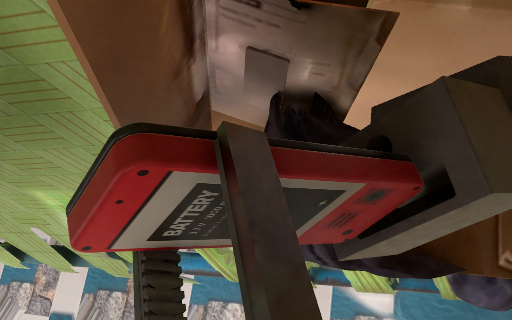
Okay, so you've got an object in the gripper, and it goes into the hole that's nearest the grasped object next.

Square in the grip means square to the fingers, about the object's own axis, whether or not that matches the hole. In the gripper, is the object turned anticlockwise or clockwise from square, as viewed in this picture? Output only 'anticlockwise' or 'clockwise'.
clockwise
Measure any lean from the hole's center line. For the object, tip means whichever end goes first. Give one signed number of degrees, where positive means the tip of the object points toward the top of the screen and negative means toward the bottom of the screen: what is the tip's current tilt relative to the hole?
-2
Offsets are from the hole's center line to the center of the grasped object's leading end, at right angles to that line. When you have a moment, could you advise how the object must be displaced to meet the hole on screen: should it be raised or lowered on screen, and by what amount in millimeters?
Lowered, 0.8 mm
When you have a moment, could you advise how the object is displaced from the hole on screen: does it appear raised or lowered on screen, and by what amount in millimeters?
Raised, 0.8 mm
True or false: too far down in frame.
False
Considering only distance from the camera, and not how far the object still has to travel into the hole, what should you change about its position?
Move it closer to the camera
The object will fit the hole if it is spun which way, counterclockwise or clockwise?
clockwise
